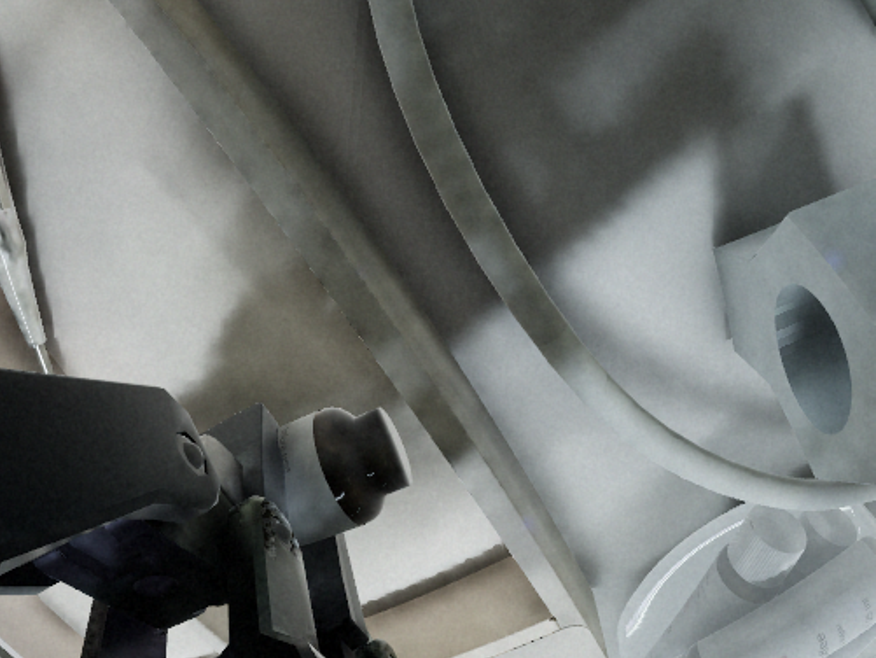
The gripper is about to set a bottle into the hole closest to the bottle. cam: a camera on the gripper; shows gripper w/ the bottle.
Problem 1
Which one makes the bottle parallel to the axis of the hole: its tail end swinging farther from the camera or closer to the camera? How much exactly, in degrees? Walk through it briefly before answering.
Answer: If it were straight, the bottle would be seen about 108° from end-on
It's seen about 102° from end-on
Its tail end leans 108 - 102 = 6° closer to the camera, so its leading end points farther from the camera
So: 6° farther
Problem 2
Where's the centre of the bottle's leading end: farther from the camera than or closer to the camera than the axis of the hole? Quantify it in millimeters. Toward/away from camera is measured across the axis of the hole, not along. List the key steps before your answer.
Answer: Leading end at (394, 446), hole at (810, 359)
Gap along the axis ≈ 76.1 mm
Pushed straight in, it lands at (776, 312)
Its miss has a component of 17.2 px farther from the camera
Scale that way ≈ 2.29 px/mm
Offset = 17.2 / 2.29 = 7.5 mm
So: 7.5 mm farther
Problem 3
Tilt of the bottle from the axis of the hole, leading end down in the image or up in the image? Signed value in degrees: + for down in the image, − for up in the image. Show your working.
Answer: Leading end at (394, 446)
20 mm back along its center line: (302, 482)
If it were straight, that would be at (303, 471)
The difference has a component of 11.2 px down in the image
At about 4.97 px/mm, that's 11.2 / 4.97 = 2.3 mm
Its tail end leans asin(2.3 / 20) = 7° that way, so its leading end points up in the image
So: -7
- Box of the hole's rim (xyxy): [774, 283, 851, 434]
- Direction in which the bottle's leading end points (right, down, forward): [0.87, -0.41, -0.26]
